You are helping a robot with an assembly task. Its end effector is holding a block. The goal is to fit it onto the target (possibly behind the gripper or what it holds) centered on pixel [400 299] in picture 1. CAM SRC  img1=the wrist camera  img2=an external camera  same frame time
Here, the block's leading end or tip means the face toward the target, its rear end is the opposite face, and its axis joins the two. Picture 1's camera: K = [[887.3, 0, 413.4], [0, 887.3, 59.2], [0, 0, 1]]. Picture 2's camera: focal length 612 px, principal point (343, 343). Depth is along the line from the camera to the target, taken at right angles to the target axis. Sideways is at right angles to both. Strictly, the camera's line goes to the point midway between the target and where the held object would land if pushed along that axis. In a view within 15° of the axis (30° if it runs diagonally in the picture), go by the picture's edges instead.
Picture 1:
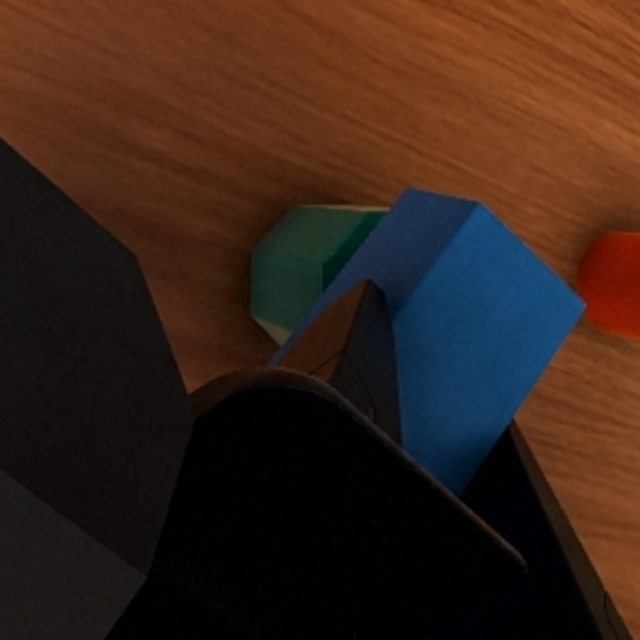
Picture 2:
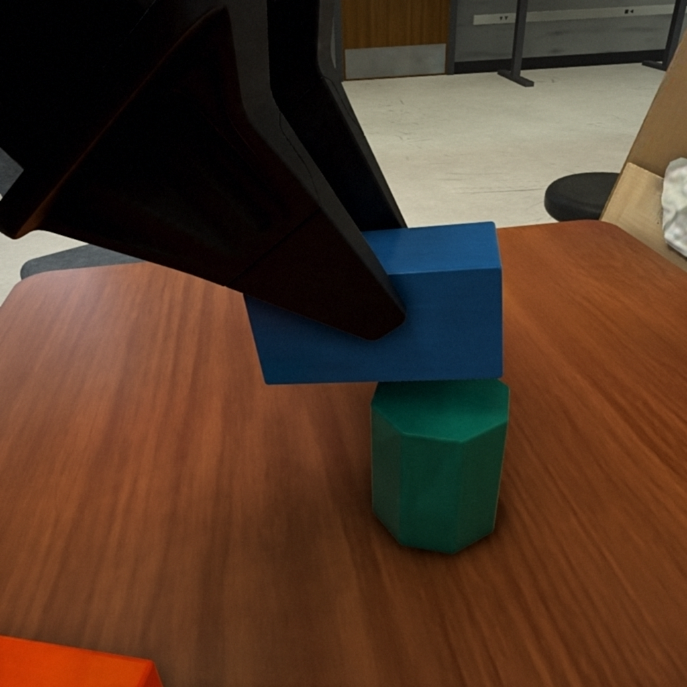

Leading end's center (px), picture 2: (384, 352)
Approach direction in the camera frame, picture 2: [0.04, 0.85, 0.53]
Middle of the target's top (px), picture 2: (440, 394)

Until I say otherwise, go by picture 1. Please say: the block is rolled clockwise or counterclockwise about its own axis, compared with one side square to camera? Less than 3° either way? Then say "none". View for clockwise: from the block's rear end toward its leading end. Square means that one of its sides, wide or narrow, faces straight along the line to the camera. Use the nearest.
Clockwise
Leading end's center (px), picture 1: (360, 358)
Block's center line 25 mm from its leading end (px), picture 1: (417, 399)
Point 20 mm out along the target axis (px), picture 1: (452, 312)
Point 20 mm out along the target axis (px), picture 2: (444, 329)

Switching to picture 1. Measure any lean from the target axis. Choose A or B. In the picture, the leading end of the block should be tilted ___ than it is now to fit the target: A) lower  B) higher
A

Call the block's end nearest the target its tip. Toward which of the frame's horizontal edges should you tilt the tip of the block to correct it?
Toward the bottom edge
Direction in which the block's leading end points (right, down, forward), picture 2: [0.14, 0.85, 0.50]

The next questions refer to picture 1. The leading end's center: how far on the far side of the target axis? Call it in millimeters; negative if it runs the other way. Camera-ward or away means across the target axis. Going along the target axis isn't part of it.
-9.6
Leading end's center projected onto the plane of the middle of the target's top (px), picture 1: (340, 349)
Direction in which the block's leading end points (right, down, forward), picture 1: [-0.42, 0.05, 0.91]
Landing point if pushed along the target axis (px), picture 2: (384, 380)

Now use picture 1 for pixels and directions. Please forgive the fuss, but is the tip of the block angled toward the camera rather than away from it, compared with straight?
No

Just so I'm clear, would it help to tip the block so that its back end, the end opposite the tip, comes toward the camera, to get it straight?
No

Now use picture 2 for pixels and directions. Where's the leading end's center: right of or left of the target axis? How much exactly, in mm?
Left, 14.9 mm

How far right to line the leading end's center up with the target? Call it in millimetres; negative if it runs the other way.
14.9

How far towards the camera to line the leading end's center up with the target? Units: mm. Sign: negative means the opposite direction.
5.4

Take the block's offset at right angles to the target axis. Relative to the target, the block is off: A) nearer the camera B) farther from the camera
B

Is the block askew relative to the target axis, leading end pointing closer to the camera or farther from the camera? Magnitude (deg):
Closer, 1.2°

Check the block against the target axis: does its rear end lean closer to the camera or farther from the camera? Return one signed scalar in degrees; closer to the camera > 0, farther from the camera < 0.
-1.2
